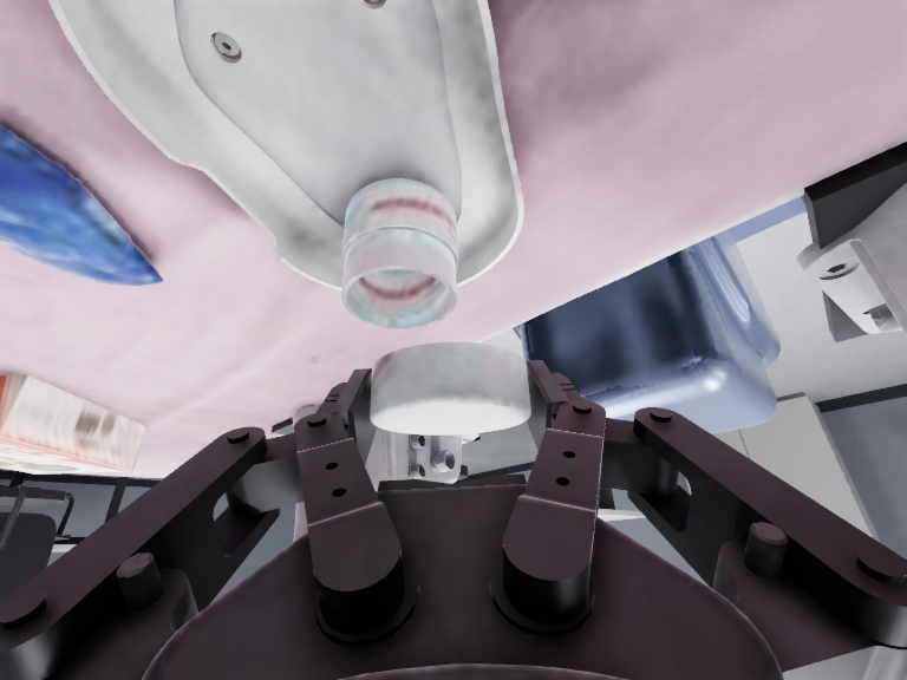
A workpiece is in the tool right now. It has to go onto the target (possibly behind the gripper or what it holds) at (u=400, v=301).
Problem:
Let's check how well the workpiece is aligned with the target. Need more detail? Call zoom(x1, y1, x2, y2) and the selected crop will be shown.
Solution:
zoom(290, 230, 610, 550)
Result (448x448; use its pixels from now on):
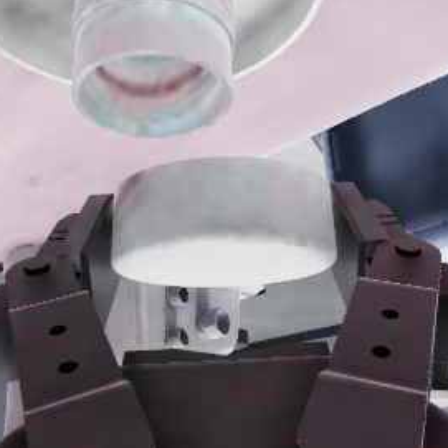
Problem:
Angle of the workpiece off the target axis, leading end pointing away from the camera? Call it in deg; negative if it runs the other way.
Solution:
-4.9
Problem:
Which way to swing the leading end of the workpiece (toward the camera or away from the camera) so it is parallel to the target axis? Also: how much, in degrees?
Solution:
away, 4.9°
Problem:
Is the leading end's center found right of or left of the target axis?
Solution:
right
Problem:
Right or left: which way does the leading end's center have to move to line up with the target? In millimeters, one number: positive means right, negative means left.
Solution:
-18.5
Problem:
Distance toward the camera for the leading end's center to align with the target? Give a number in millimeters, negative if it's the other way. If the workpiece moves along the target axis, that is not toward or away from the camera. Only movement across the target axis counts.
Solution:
-1.3
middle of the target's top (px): (153, 100)
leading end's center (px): (222, 195)
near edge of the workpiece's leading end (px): (229, 155)
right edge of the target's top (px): (233, 100)
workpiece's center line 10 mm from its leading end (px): (223, 233)
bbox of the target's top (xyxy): [72, 51, 232, 138]
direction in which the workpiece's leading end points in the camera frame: [-0.03, -0.92, 0.38]
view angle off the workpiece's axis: 71.8°
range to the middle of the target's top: 16.6 cm
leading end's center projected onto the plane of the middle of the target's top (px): (218, 97)
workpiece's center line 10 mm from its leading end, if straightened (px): (224, 232)
